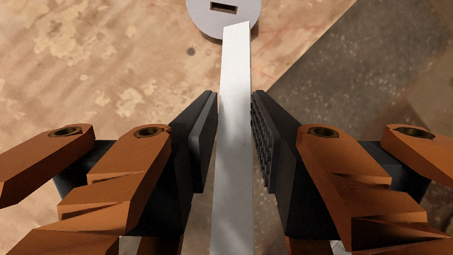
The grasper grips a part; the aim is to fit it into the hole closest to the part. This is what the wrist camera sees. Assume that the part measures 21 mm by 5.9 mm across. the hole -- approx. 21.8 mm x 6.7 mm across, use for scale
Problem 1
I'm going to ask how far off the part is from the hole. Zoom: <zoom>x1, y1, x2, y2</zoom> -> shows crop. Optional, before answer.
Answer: <zoom>160, 0, 300, 140</zoom>
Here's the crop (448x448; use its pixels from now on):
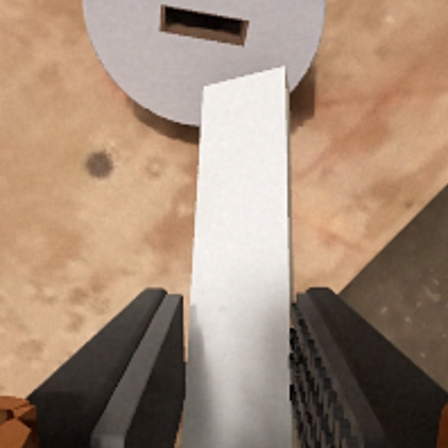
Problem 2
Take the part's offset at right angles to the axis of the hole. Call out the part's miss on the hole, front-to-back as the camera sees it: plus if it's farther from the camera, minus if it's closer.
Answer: -2.5 mm
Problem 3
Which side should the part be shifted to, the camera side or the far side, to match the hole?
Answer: The far side, 2.5 mm.
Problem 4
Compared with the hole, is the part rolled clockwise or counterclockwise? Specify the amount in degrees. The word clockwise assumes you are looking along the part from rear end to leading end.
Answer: 26° counterclockwise
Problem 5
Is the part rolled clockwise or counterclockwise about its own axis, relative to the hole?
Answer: Counterclockwise
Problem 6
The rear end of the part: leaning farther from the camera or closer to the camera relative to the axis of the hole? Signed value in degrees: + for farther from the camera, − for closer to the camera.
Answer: 1
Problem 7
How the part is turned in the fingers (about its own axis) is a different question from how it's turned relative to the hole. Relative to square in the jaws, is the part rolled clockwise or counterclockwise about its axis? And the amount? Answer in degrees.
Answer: 15° counterclockwise
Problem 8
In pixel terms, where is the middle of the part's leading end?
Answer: (246,86)
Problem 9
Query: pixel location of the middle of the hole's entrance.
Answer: (203,26)
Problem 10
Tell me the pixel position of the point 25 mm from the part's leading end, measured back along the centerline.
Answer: (244,160)
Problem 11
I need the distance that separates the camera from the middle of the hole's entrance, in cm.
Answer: 19.4 cm
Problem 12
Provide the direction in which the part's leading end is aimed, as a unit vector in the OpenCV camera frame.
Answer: [0.04, -0.92, 0.40]
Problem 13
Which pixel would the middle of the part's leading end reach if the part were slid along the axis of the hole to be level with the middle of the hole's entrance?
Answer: (248,20)
